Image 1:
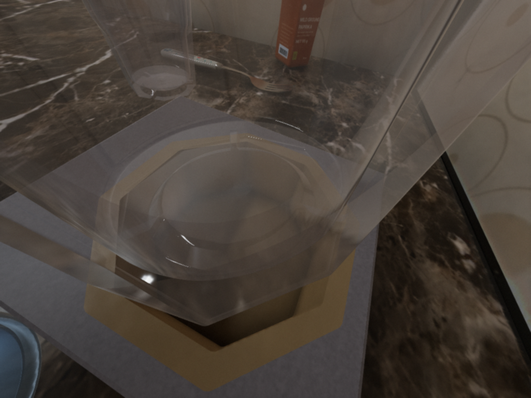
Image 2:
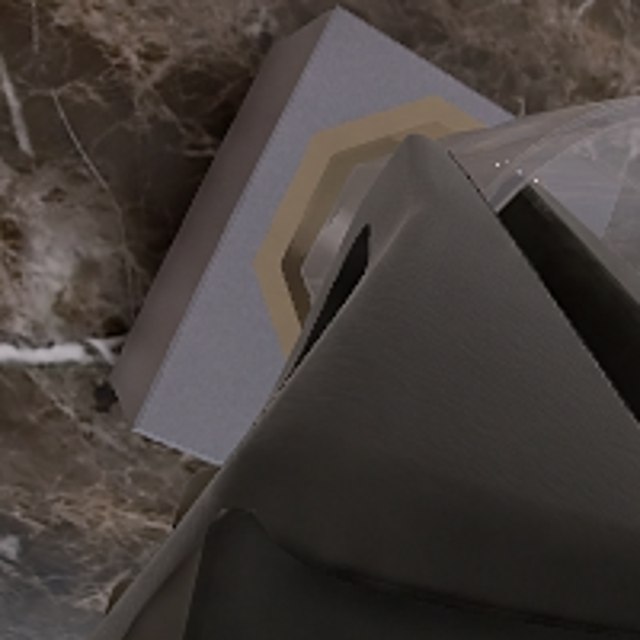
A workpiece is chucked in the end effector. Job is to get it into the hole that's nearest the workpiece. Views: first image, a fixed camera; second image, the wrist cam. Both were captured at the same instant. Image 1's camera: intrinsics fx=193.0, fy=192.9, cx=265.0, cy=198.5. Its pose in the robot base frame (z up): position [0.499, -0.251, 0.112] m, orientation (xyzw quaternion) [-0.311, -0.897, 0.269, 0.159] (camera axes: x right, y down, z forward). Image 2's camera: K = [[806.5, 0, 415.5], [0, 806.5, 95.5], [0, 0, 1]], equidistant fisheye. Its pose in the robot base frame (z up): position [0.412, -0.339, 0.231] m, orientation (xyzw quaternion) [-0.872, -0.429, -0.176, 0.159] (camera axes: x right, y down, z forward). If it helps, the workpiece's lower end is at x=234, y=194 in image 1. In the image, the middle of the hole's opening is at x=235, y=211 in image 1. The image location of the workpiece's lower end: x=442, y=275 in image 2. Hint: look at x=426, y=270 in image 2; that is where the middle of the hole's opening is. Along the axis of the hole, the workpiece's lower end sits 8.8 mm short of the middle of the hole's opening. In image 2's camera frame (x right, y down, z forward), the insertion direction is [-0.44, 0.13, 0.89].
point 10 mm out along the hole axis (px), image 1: x=235, y=192
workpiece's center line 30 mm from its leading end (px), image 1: x=212, y=79
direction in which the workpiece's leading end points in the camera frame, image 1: [0.01, 0.69, 0.72]
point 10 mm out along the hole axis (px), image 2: x=446, y=273
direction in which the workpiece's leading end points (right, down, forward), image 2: [-0.31, 0.00, 0.95]
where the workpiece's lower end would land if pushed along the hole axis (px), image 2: x=425, y=272
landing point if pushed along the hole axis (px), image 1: x=234, y=210
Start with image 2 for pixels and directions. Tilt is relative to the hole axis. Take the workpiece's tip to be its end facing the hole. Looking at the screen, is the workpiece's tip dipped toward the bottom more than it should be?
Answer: No
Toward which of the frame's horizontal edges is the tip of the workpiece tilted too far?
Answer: Toward the top edge
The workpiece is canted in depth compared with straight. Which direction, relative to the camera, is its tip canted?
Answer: Away from the camera
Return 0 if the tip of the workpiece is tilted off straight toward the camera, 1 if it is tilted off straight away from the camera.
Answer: 1
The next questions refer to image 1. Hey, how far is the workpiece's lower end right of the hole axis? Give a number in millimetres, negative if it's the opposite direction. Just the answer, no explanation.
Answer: -0.4
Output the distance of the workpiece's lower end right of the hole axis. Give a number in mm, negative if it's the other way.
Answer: -0.4
